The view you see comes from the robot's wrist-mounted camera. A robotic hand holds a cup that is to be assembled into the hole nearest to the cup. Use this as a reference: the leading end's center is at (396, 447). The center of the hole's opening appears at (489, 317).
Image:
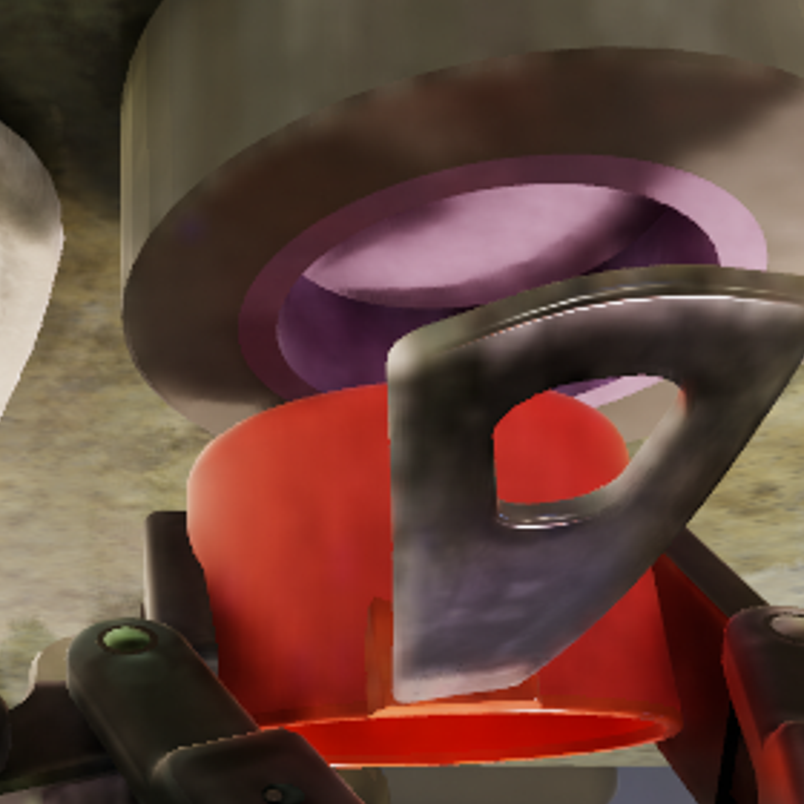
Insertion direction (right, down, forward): [0.01, -0.89, 0.46]
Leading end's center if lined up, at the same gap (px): (508, 436)
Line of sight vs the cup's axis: 71 degrees
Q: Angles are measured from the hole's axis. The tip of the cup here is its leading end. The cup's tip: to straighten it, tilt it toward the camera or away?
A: Away, by 8°.
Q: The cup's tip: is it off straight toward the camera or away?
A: Toward, by 8°.
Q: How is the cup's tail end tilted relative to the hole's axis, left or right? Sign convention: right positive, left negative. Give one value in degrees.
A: -1
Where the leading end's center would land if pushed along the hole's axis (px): (383, 329)
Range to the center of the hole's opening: 17.0 cm
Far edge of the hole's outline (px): (496, 413)
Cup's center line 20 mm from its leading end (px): (412, 609)
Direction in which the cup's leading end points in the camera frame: [-0.01, -0.94, 0.34]
